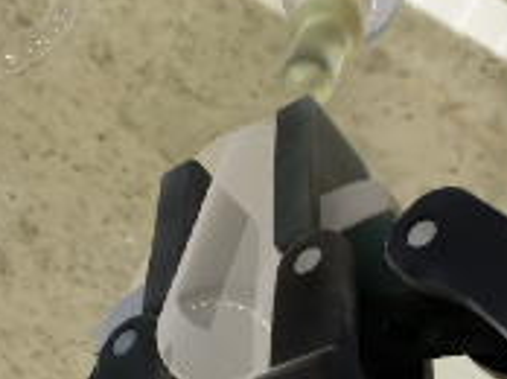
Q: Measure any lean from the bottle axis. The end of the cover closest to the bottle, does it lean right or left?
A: It leans left.

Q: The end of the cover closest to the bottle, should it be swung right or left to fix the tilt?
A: It should be swung right.

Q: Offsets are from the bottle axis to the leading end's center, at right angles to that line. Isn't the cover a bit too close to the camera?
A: No
